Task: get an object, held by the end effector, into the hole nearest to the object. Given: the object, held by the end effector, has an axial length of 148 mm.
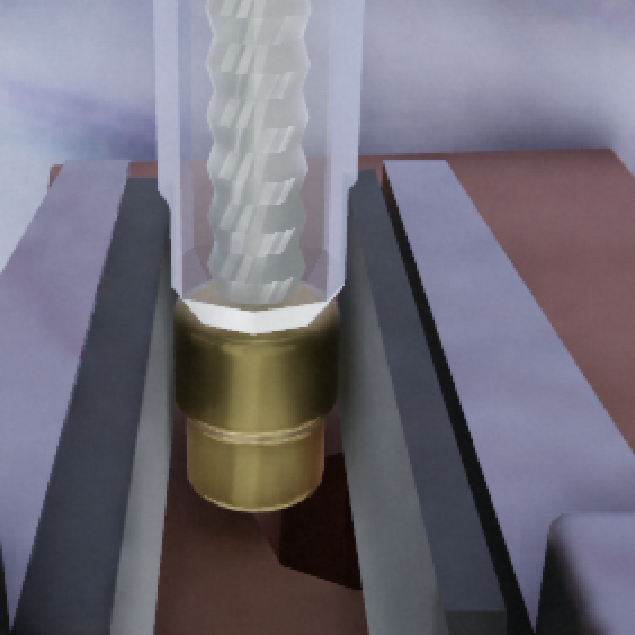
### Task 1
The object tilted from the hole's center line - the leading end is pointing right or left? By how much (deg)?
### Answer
1° right

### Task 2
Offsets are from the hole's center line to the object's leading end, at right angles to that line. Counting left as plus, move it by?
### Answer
-6.7 mm

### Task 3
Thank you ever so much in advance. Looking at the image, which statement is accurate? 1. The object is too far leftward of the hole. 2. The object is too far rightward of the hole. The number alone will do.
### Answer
1

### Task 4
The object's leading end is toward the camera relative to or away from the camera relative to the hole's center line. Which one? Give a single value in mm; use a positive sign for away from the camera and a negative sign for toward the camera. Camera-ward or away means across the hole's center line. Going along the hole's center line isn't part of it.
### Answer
+0.1

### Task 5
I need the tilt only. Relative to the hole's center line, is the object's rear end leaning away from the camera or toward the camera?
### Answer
Away

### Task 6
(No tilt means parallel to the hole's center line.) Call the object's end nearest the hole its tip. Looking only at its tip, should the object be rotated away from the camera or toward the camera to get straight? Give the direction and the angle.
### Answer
Away from the camera, 9°
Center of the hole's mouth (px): (352, 515)
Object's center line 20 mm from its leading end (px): (256, 205)
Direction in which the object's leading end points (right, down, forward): [0.00, 0.93, 0.36]
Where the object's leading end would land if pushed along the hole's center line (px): (254, 509)
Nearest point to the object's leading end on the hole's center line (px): (354, 490)
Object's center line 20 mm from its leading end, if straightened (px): (259, 226)
